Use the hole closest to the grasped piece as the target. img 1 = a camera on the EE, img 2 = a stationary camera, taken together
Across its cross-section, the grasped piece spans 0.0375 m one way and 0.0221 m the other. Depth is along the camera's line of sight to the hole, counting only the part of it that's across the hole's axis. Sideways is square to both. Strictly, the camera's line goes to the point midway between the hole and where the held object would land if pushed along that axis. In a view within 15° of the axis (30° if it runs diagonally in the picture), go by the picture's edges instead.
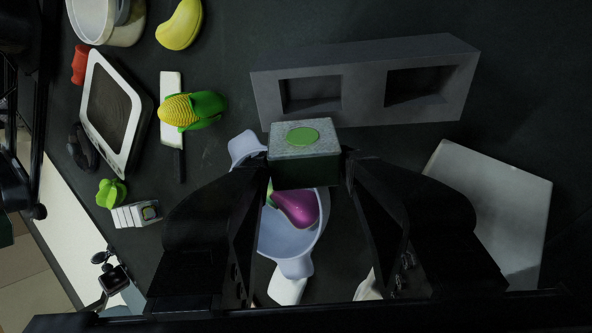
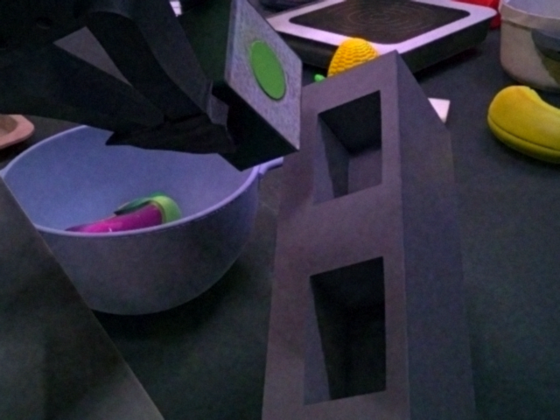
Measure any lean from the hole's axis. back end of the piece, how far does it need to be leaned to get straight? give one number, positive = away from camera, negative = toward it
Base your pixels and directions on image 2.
+5°

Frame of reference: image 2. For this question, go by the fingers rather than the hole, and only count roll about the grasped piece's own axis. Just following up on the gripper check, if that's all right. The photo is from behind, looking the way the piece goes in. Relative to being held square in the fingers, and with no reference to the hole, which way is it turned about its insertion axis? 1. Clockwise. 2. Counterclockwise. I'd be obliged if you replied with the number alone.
2

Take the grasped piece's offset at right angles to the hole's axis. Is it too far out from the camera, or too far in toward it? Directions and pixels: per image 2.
Too far out from the camera, 15 mm.

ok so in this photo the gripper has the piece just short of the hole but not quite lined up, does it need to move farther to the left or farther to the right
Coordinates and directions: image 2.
farther to the right

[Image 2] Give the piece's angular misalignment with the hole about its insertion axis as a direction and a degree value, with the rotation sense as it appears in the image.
clockwise 2 deg

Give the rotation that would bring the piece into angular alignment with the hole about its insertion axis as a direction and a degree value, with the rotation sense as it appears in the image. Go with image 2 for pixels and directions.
anticlockwise 2 deg

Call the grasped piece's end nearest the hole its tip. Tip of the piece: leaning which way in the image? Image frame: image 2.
Right
